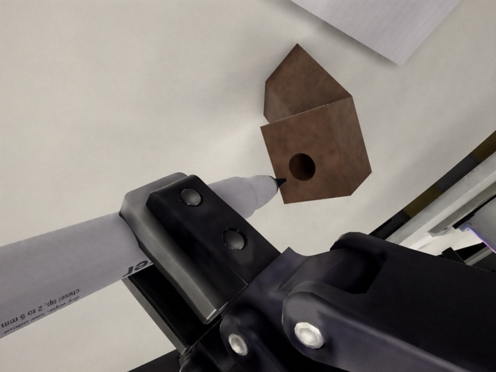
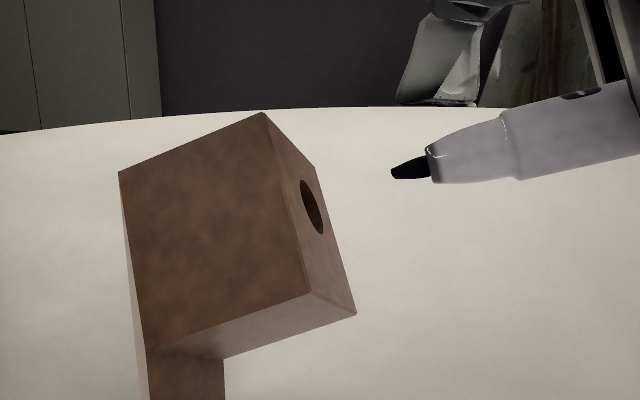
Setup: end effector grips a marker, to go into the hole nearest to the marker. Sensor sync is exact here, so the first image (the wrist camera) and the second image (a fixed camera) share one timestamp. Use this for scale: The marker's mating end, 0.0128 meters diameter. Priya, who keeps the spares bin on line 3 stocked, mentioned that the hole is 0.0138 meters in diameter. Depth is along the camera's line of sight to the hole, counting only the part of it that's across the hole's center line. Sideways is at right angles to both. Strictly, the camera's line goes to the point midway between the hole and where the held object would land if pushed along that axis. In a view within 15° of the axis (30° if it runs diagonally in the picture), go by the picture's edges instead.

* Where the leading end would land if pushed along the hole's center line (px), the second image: [310, 205]
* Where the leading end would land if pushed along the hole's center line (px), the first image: [302, 167]
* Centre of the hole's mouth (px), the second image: [311, 207]
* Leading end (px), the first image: [282, 181]
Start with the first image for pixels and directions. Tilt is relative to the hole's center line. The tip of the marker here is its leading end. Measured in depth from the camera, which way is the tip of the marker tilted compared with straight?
Toward the camera
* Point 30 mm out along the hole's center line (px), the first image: [270, 187]
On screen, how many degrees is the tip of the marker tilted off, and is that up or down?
7°, down
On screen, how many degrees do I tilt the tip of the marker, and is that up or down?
7°, up
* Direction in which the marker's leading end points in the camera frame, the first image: [0.66, -0.24, 0.72]
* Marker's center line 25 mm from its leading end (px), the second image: [500, 148]
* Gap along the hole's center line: 20.3 mm
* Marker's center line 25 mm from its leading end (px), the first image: [243, 196]
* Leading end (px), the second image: [391, 174]
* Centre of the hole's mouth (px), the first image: [301, 167]
